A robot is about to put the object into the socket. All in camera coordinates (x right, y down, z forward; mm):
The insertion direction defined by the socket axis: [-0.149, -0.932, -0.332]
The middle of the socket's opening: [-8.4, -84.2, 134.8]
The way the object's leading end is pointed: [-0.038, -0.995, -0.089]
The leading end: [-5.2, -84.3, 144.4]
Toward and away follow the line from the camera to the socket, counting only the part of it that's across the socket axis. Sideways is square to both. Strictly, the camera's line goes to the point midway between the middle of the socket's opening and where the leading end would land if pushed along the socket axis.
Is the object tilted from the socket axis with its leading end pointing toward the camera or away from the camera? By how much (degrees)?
Away, 14.5°
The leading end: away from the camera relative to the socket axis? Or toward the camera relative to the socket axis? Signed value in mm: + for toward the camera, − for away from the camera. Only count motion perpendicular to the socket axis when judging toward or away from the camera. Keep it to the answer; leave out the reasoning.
-9.0
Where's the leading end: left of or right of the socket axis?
Right
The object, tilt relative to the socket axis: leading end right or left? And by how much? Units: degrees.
Right, 6.3°
